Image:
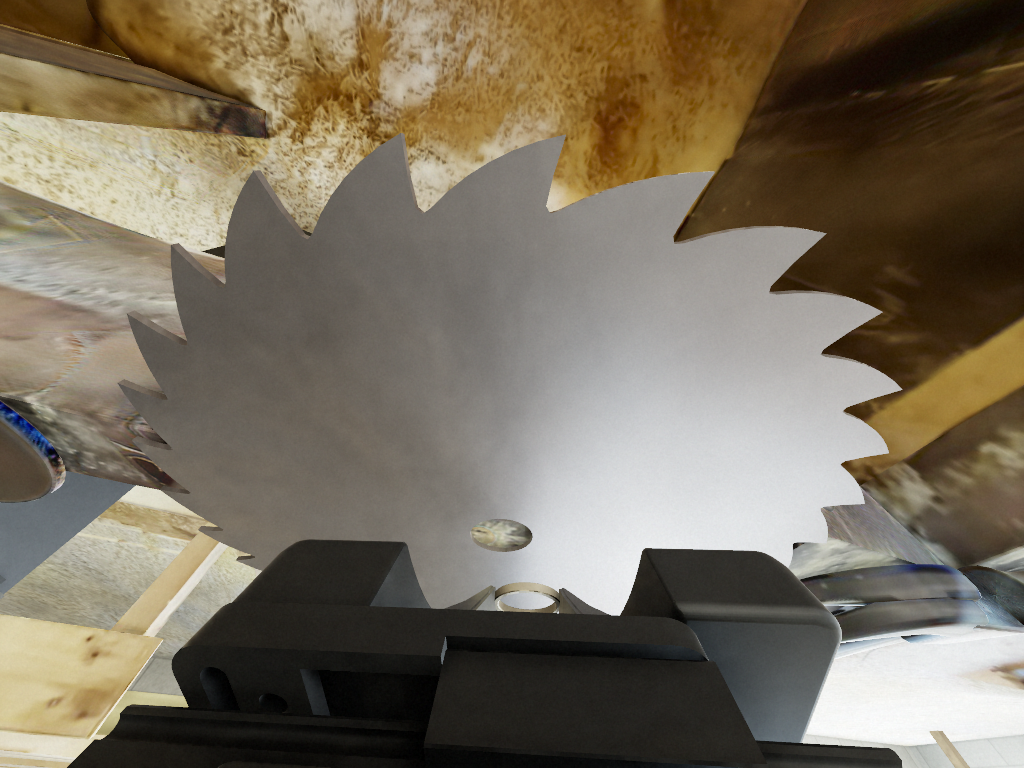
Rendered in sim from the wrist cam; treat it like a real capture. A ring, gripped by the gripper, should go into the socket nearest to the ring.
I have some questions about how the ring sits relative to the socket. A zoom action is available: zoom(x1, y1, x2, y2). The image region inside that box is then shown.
zoom(440, 470, 630, 660)
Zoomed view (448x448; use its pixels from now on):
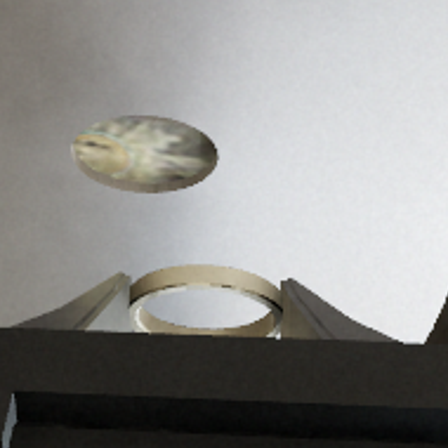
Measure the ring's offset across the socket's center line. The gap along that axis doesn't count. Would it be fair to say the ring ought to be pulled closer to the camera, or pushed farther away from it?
pulled
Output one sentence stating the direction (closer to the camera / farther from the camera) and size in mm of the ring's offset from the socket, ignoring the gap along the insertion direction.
The ring is 11.7 mm farther from the camera.
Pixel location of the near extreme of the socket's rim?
x=143, y=114
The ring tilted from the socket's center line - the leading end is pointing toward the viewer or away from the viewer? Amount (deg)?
away, 1 degree
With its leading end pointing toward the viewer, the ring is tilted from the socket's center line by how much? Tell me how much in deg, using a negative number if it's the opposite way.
-1
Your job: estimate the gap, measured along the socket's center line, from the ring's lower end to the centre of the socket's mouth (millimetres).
21.5 mm
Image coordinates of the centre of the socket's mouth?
x=145, y=156
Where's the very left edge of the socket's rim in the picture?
x=71, y=154
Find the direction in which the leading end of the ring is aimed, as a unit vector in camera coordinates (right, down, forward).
[0.04, -0.56, 0.83]
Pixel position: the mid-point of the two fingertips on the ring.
x=202, y=296
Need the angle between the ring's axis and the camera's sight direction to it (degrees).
69 degrees
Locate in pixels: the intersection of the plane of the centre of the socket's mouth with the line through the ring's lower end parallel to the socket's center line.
x=204, y=186
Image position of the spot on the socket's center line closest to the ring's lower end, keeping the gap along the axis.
x=138, y=272
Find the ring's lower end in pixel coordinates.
x=205, y=300
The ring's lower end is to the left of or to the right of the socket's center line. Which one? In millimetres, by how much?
right, 12.6 mm
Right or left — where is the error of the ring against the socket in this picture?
Right
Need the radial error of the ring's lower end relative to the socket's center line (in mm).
17.2 mm
